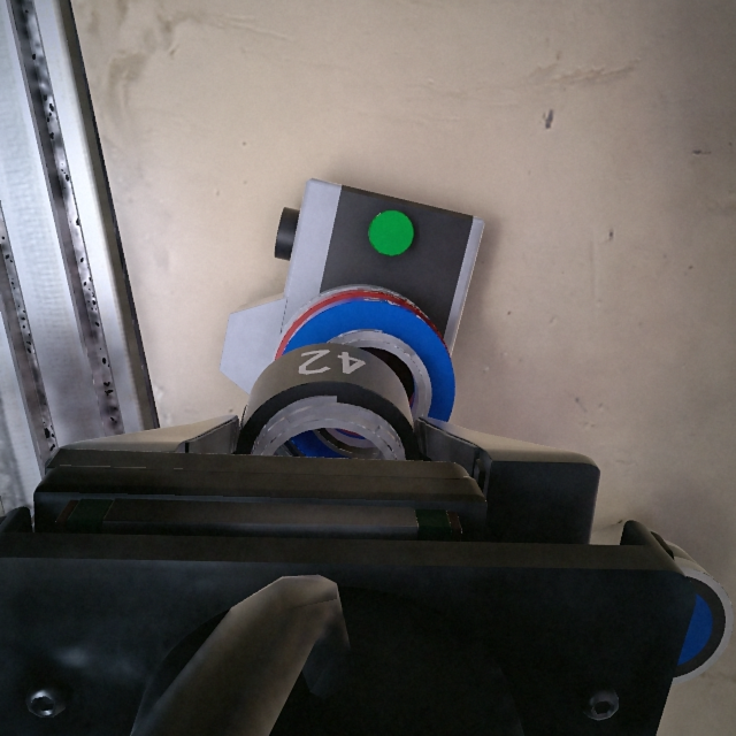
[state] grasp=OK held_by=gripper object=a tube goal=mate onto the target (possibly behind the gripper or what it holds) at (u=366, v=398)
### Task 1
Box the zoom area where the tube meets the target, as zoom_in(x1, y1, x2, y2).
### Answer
zoom_in(170, 210, 540, 580)
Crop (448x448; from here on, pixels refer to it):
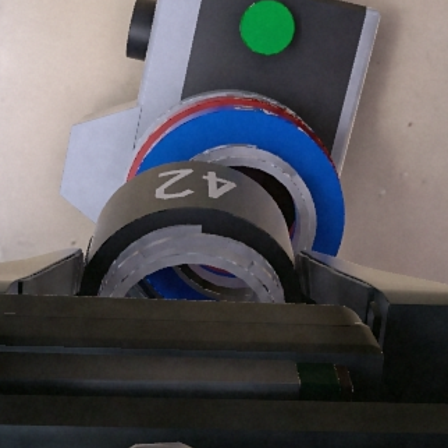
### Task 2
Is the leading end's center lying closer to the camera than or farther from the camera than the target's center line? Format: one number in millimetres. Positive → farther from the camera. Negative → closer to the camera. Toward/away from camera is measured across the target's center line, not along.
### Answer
+3.2
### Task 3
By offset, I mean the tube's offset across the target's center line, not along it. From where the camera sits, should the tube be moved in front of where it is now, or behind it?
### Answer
in front
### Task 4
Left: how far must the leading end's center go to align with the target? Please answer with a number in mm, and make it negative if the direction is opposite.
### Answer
-12.3
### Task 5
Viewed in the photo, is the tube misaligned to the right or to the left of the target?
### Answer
Left
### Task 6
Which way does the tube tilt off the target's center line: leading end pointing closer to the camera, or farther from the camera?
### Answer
Closer
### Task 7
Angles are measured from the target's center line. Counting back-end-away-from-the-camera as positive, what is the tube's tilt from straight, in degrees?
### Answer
13 degrees
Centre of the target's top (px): [237, 228]
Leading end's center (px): [191, 251]
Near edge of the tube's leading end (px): [183, 160]
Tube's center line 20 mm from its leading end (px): [191, 293]
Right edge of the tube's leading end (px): [289, 244]
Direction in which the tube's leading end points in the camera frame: [-0.05, -0.42, 0.91]
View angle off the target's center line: 15°
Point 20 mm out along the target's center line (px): [241, 249]
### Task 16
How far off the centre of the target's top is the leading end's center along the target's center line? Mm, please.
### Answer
Hard to tell from nearly end-on: about 2 to 24 mm. A look from the side would help.
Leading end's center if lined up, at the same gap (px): [239, 235]
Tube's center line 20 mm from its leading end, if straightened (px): [190, 275]
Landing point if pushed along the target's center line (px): [191, 243]
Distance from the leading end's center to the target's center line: 12.7 mm
